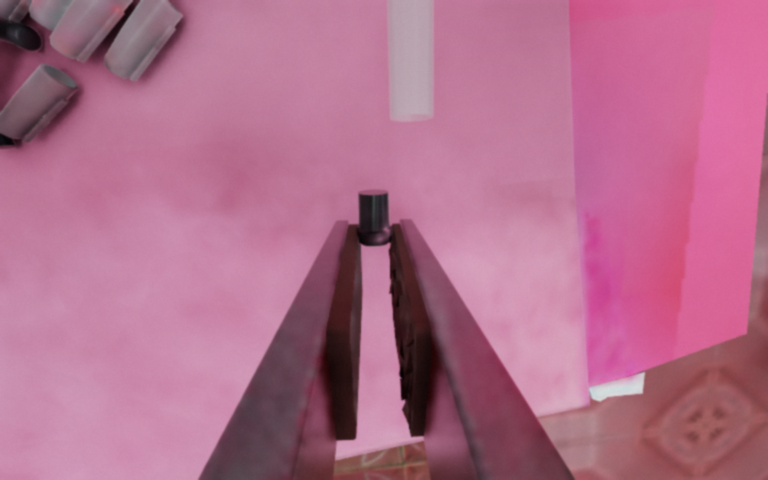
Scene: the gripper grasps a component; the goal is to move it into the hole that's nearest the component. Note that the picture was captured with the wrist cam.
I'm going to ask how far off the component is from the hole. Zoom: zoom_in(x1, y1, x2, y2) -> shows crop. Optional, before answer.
zoom_in(240, 90, 460, 310)
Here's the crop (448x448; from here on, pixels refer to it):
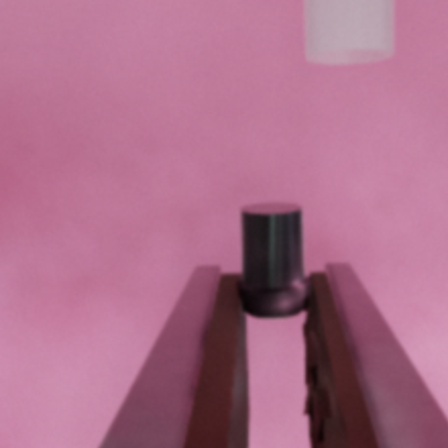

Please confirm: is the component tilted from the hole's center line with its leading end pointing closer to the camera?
yes

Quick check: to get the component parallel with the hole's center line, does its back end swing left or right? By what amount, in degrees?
1 deg right

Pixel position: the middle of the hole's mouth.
(349, 56)

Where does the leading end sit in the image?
(271, 207)

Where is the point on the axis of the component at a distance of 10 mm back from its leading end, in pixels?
(274, 293)

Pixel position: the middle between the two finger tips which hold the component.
(274, 344)

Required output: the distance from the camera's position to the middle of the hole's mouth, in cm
6.9 cm

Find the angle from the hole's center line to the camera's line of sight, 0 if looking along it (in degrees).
81

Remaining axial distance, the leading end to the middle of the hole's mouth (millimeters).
16 mm

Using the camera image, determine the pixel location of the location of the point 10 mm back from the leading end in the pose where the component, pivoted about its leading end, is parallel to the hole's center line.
(275, 295)

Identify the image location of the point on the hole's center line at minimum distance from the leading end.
(351, 203)

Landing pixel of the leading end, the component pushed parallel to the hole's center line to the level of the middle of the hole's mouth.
(264, 56)
